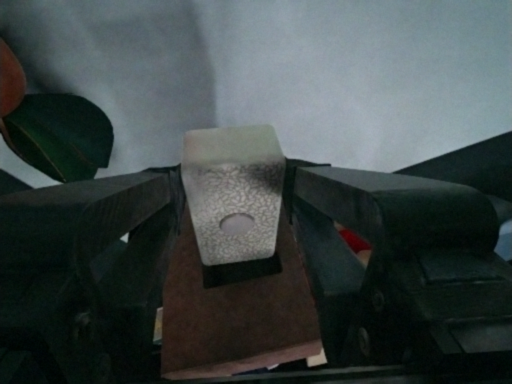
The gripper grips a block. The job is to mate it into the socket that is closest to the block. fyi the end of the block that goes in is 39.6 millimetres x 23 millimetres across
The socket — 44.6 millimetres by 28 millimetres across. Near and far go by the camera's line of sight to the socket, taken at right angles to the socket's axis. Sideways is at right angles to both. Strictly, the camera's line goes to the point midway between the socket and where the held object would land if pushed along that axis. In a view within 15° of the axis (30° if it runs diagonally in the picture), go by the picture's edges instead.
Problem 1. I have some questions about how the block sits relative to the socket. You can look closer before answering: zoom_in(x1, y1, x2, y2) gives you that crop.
zoom_in(120, 144, 360, 384)
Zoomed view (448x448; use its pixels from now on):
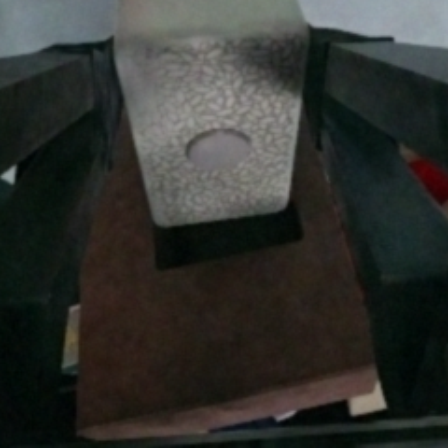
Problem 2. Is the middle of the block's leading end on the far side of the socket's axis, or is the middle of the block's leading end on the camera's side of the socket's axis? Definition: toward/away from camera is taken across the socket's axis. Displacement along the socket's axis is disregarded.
far side
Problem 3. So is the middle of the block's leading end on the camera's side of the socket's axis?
no
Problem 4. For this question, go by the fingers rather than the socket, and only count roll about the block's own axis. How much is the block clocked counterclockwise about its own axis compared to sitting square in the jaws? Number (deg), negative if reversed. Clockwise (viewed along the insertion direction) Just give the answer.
5
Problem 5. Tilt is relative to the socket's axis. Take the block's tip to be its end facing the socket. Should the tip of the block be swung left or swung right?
It should be swung right.
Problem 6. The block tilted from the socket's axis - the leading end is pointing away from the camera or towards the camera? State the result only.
towards
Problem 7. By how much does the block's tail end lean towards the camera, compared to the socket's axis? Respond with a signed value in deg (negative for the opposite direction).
-2
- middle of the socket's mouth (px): [224, 211]
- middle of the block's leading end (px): [218, 187]
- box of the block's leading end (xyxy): [156, 149, 284, 229]
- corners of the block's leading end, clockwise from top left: [156, 163], [271, 149], [284, 213], [158, 229]
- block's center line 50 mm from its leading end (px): [207, 74]
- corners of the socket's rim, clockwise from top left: [150, 187], [285, 157], [305, 239], [155, 272]
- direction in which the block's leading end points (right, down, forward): [0.00, 0.67, 0.74]
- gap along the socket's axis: 6 mm
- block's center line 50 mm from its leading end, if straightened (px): [179, 89]
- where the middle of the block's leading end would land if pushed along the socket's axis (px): [221, 195]
